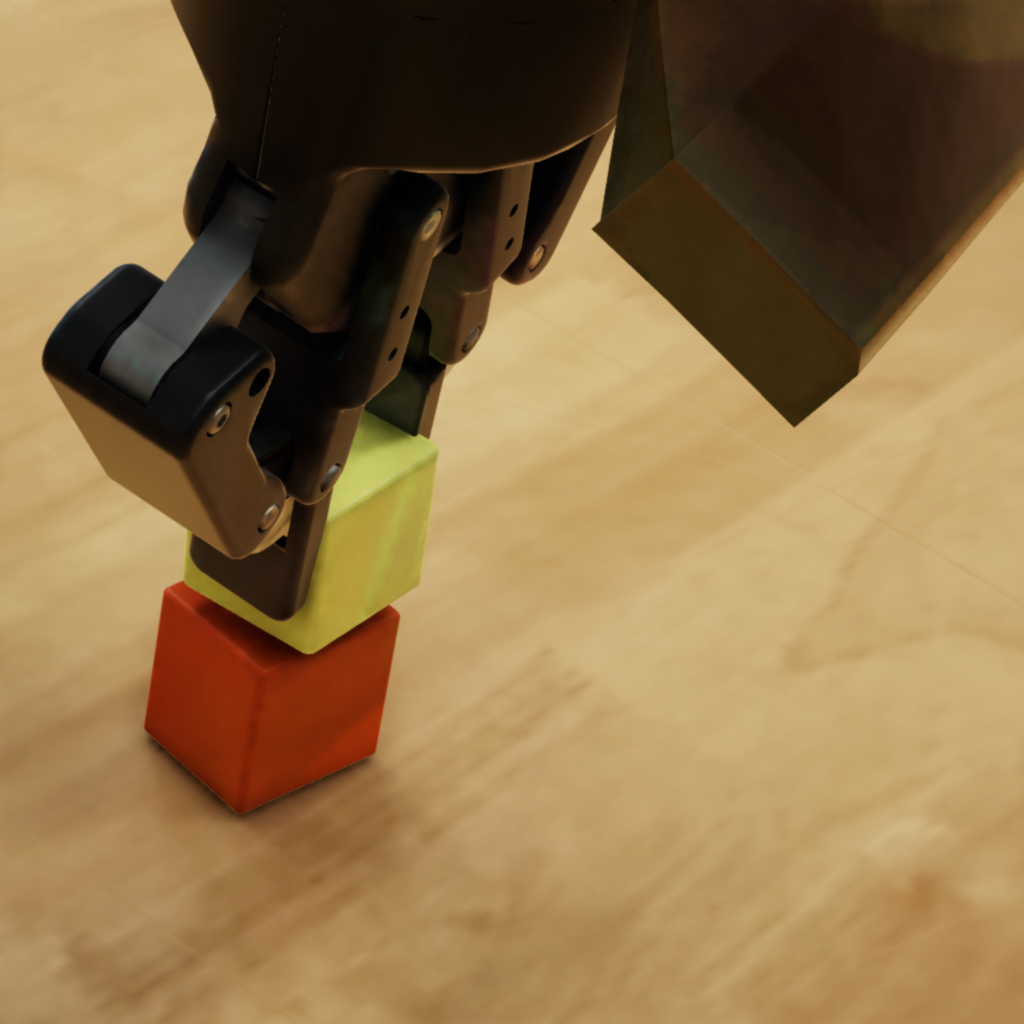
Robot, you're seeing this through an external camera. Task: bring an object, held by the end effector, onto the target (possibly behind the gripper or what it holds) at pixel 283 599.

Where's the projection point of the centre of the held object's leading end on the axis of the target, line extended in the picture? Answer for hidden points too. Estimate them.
(287, 577)
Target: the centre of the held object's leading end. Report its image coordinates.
(302, 582)
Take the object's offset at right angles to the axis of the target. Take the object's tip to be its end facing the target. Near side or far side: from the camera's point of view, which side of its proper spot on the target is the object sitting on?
Near side
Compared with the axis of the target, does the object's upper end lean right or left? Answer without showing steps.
left
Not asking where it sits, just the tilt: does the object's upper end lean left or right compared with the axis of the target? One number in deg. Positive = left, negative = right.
3
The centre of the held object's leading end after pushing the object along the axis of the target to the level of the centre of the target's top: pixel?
(298, 604)
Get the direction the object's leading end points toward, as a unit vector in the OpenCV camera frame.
[-0.11, 0.69, 0.72]
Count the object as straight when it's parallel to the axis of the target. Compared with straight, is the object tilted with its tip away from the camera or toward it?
It's tilted with its tip away from the camera.
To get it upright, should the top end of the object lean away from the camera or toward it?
away
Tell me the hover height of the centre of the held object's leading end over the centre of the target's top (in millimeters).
5.0
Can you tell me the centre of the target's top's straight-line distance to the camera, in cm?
68.8 cm
